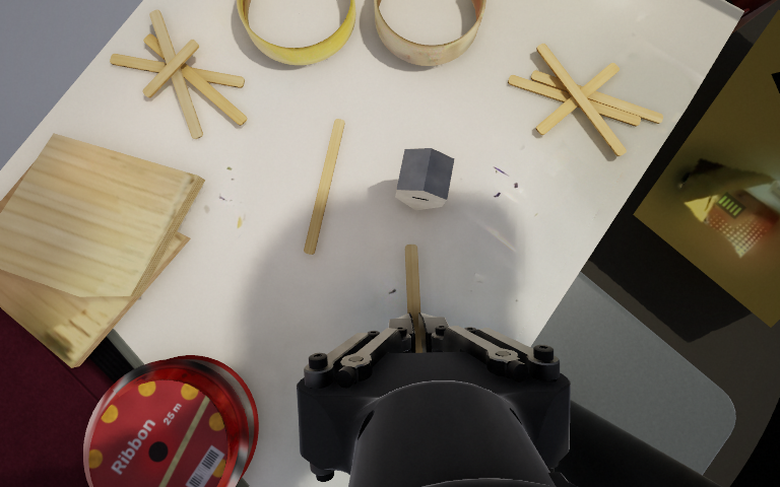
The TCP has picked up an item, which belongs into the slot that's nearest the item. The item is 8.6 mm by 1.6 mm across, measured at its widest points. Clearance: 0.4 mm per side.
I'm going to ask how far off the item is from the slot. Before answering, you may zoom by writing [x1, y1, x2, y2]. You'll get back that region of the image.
[350, 140, 490, 280]
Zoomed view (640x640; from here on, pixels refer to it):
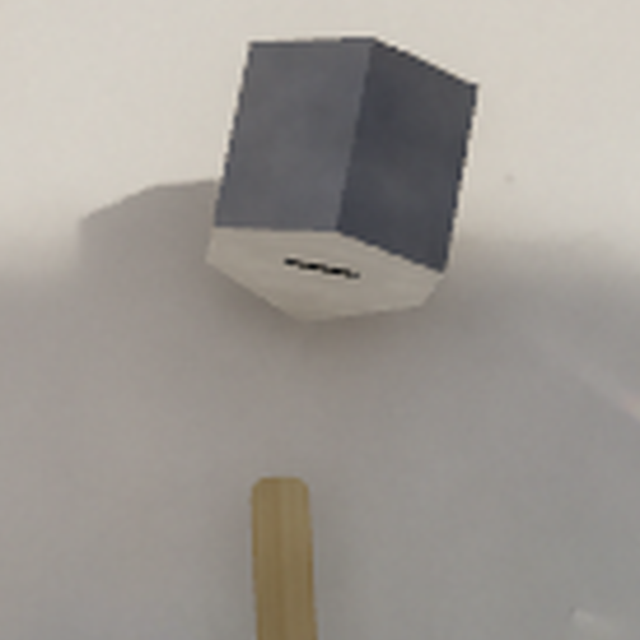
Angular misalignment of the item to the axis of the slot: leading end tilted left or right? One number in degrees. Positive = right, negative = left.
-13
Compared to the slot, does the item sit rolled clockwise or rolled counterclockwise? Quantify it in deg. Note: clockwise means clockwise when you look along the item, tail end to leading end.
Hard to tell from this view: probably between 9° clockwise and 29° counterclockwise. A closer look or another angle would help.
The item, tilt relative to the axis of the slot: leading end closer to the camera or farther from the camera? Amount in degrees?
1° farther
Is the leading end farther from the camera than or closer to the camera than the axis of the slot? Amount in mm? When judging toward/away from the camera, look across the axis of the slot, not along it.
Hard to tell from this view: somewhere between 10.0 mm closer and 1.0 mm farther. A closer look or another angle would help.
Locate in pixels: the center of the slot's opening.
(321, 268)
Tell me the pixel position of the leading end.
(279, 477)
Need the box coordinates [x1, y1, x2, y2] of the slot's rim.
[290, 260, 352, 276]
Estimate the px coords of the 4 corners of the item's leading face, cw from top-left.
(251, 478), (306, 475), (306, 476), (252, 479)
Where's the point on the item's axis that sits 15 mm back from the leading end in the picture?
(283, 578)
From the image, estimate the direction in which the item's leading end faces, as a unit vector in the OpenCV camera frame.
[-0.04, -0.99, 0.17]
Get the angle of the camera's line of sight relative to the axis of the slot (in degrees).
74
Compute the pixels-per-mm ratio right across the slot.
6.6
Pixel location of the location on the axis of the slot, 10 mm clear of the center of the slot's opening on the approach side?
(309, 331)
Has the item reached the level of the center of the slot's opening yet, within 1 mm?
no
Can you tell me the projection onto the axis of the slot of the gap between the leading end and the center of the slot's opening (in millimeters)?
33.2
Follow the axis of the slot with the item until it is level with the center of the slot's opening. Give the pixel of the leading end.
(320, 263)
